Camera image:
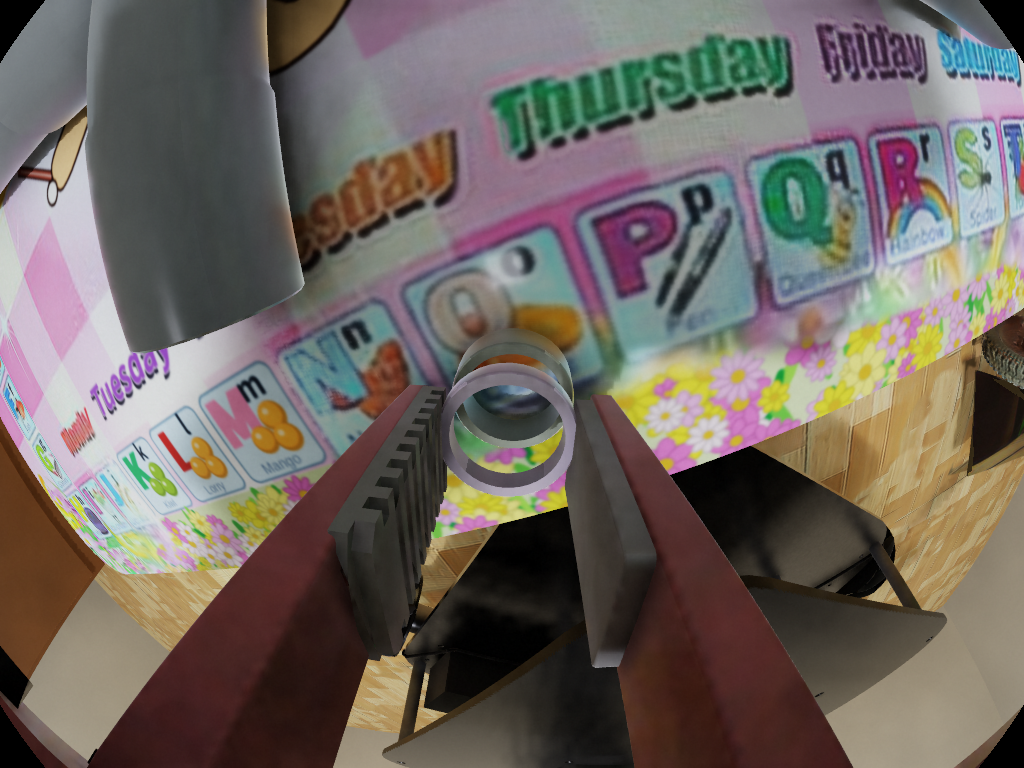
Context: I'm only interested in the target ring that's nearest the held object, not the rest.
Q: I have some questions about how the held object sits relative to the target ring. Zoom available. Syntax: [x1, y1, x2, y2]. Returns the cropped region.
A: [410, 250, 650, 490]
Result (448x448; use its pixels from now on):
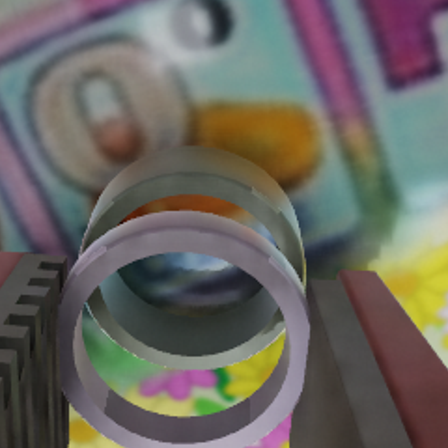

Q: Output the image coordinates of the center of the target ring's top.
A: [191, 280]

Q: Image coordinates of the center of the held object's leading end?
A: [183, 330]

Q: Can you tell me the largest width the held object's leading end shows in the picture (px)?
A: 252

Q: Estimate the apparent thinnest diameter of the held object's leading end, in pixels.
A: 225

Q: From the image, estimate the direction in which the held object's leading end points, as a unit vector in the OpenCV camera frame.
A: [0.03, -0.35, 0.94]

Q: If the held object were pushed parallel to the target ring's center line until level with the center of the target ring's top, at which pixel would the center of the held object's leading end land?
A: [188, 277]

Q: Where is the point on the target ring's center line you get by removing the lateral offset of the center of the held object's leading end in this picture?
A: [186, 333]

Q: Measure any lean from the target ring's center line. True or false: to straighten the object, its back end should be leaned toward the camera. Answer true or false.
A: false

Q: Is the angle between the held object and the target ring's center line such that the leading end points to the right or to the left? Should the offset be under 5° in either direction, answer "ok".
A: ok
